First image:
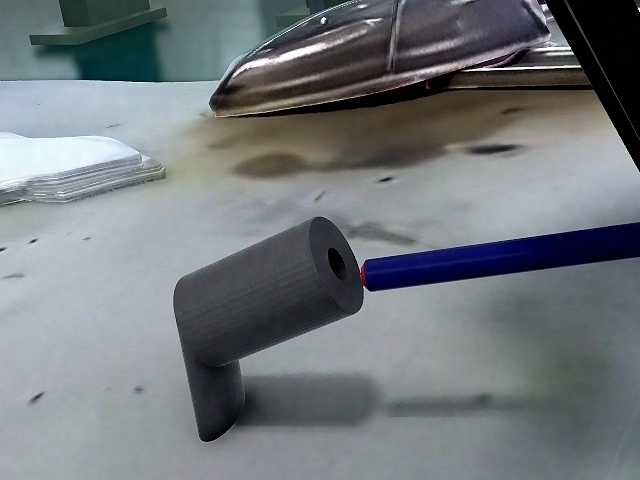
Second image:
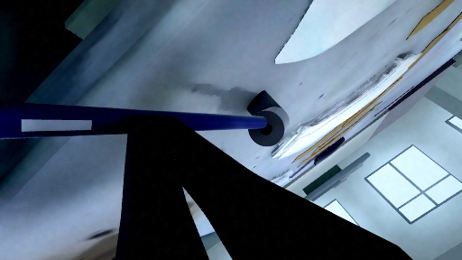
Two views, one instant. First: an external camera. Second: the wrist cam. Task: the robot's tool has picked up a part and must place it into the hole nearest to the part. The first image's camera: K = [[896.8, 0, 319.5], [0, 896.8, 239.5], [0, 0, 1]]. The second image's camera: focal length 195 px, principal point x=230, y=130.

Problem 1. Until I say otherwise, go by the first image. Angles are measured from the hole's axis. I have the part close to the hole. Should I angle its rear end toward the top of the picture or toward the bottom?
Top

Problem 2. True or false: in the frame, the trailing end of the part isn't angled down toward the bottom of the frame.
False

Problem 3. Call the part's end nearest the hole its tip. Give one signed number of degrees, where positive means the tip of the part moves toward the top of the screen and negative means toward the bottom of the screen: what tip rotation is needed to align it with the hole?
-15

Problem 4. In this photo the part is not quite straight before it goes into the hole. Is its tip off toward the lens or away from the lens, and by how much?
Toward the lens, 12°

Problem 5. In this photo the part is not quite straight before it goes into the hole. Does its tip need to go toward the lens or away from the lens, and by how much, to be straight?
Away from the lens, 12°

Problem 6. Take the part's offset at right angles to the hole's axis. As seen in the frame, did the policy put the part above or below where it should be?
Below

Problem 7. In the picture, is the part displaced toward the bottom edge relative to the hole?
Yes

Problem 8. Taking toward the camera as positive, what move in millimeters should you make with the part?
-1.9 mm
